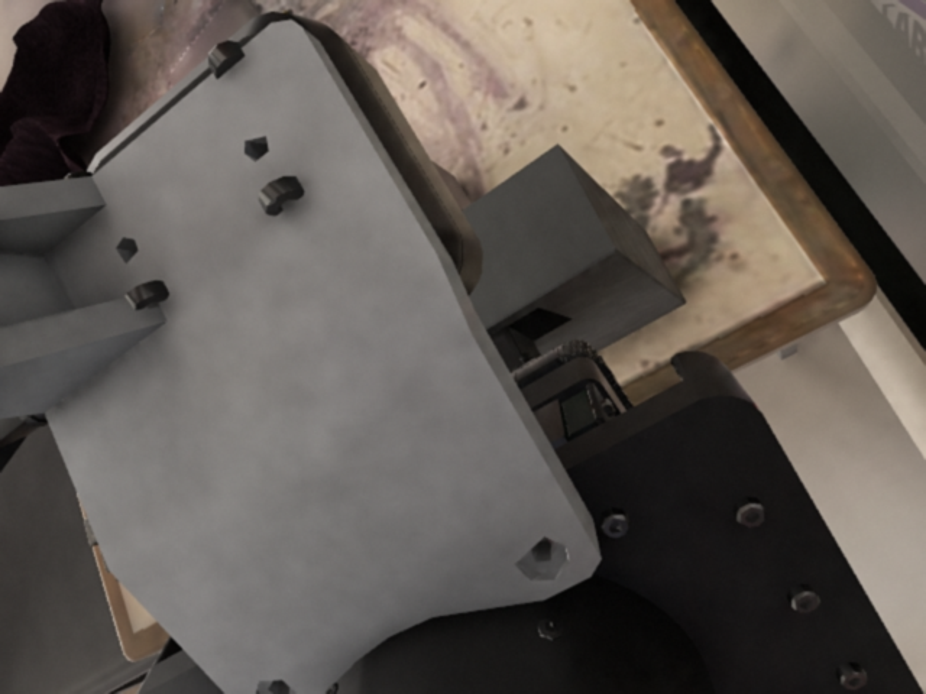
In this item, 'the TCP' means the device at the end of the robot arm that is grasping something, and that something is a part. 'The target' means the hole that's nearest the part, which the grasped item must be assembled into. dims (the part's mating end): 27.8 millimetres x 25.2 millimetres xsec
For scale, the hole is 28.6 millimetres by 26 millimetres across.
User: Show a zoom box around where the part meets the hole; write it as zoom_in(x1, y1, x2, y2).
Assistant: zoom_in(330, 190, 650, 510)
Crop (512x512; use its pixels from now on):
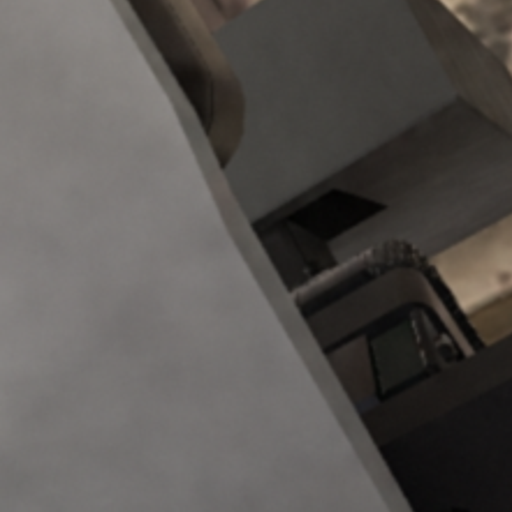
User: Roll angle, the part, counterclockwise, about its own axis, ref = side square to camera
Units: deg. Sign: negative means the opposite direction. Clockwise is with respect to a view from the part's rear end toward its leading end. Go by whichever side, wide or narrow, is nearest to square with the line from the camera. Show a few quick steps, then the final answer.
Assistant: Across its leading end, its midline runs from (189, 291) to (305, 228)
Square to the camera, that would run from (185, 289) to (307, 231)
So it's rolled about 14° counterclockwise
Answer: 14
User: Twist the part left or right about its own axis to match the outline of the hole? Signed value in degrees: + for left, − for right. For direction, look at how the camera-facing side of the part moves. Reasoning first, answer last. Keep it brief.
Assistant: Across its leading end, its midline runs from (189, 291) to (305, 228)
Matched to the hole, that would run from (193, 292) to (302, 227)
So it's rolled about 8° right
Answer: 8
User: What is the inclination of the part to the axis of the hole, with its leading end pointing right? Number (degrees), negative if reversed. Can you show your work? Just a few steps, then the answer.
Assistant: Leading end at (246, 260)
10 mm back along its center line: (269, 309)
If it were straight, that would be at (269, 309)
The difference has a component of 0.4 px right
At about 5.59 px/mm, that's 0.4 / 5.59 = 0.1 mm
Its rear end leans asin(0.1 / 10) = 1° that way, so its leading end points left
Answer: -1
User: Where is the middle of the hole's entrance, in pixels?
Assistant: (302, 233)
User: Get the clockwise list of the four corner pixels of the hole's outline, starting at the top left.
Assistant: (208, 262), (334, 188), (389, 206), (276, 271)
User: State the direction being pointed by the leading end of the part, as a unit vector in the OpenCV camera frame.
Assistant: [-0.40, -0.87, 0.27]
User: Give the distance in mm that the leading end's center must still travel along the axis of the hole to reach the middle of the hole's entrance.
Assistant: 0.1 mm
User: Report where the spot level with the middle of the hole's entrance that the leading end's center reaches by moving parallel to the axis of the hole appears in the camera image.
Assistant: (246, 259)
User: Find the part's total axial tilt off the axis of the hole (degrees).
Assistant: 0
